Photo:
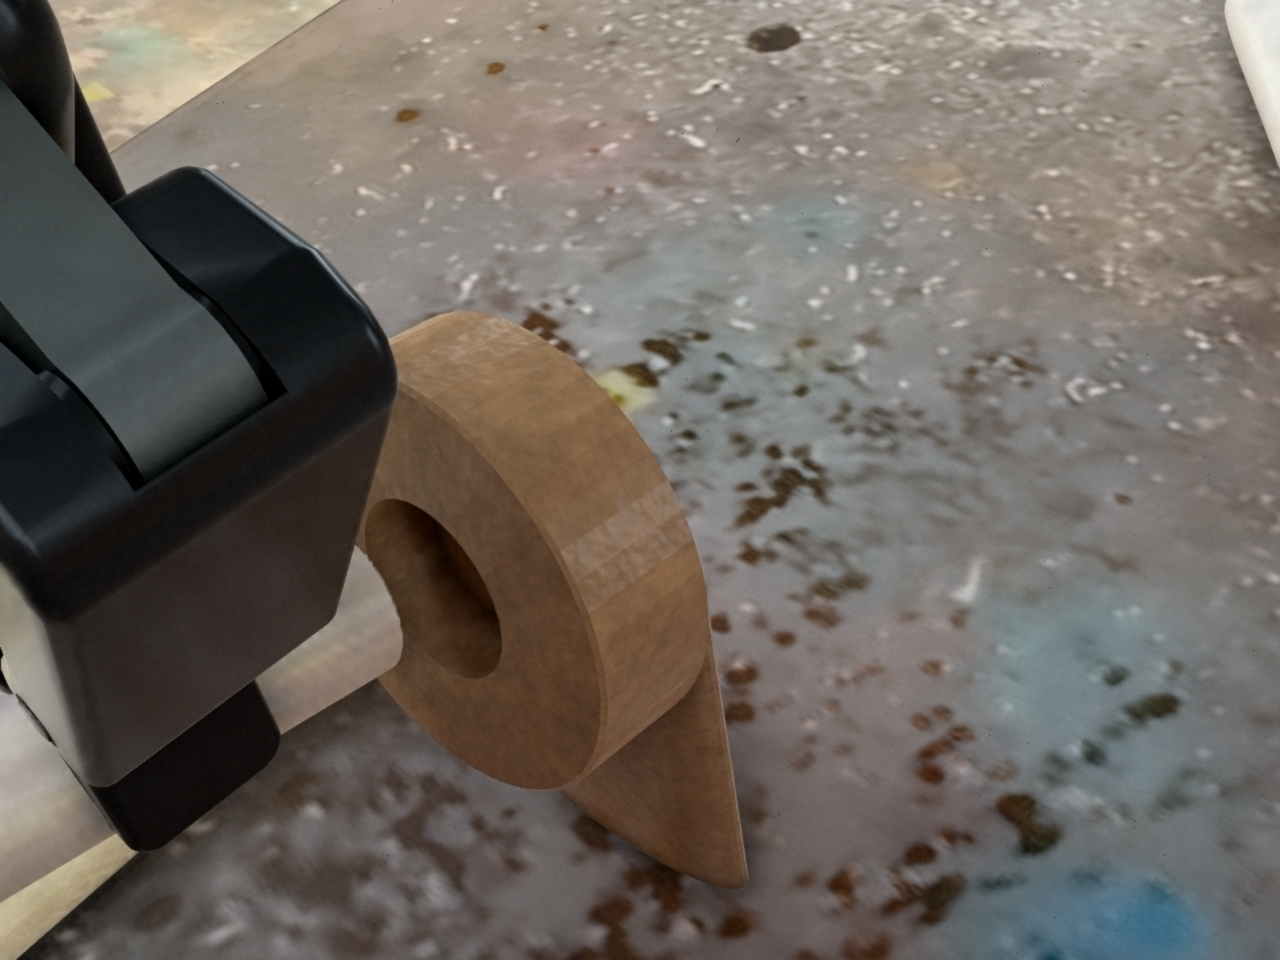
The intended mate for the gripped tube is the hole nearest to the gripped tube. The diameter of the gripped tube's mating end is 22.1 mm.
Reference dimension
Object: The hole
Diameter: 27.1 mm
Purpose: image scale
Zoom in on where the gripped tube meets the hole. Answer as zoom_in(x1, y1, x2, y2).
zoom_in(0, 240, 710, 950)
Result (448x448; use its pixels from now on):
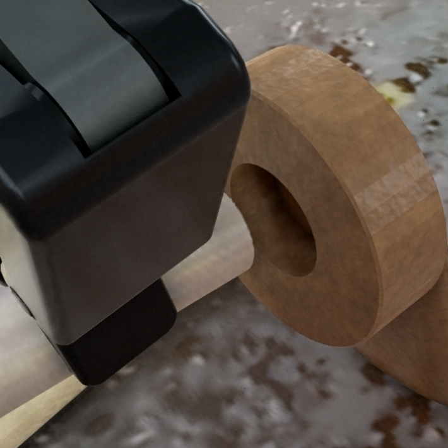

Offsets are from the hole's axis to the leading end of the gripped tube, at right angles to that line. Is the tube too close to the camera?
No.
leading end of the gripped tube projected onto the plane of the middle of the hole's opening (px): (238, 215)

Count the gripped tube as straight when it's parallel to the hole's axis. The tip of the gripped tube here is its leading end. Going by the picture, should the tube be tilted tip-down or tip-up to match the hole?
tip-up
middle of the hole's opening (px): (272, 220)
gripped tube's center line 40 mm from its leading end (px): (55, 318)
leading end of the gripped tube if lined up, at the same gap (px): (256, 230)
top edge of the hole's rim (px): (237, 166)
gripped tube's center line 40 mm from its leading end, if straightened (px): (60, 326)
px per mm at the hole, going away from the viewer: 2.2
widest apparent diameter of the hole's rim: 129 px
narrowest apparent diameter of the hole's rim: 59 px

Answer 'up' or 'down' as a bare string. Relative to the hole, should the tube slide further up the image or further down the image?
down

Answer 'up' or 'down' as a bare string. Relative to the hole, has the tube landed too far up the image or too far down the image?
up
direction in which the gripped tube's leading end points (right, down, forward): [0.71, -0.41, 0.57]
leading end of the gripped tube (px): (223, 224)
